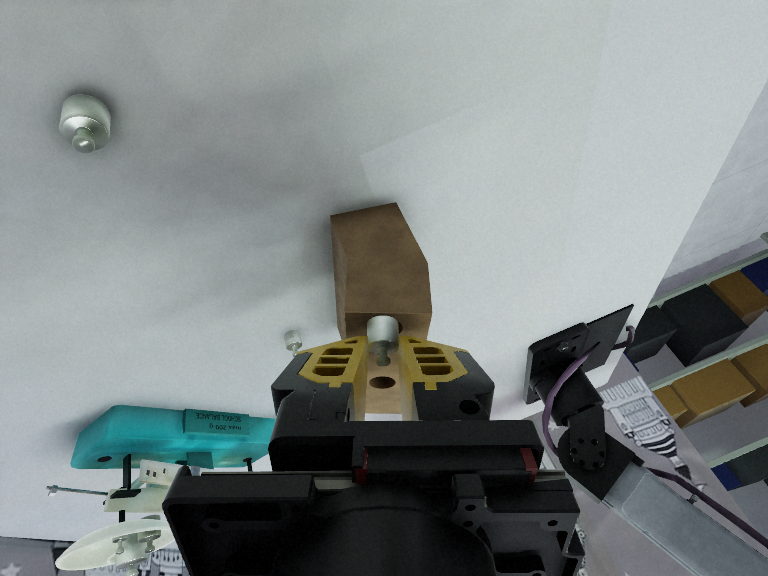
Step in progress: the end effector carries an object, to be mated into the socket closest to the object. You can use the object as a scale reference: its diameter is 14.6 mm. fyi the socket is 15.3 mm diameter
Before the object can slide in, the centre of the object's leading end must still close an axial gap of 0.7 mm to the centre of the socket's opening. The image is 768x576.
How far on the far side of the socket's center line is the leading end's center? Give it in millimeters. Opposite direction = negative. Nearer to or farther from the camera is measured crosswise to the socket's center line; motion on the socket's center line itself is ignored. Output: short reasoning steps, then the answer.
Leading end at (382, 323), socket at (386, 328)
Gap along the axis ≈ 0.7 mm
Pushed straight in, it lands at (382, 321)
Its miss has a component of 6.6 px towards the camera
Scale that way ≈ 1.2 px/mm
Offset = 6.6 / 1.2 = 5.5 mm
Final answer: -5.5
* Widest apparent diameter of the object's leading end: 31 px
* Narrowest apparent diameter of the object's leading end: 16 px
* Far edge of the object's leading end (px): (382, 330)
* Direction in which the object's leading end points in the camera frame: [-0.02, -0.82, 0.57]
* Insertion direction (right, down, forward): [0.00, -0.78, 0.63]
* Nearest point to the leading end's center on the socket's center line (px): (386, 329)
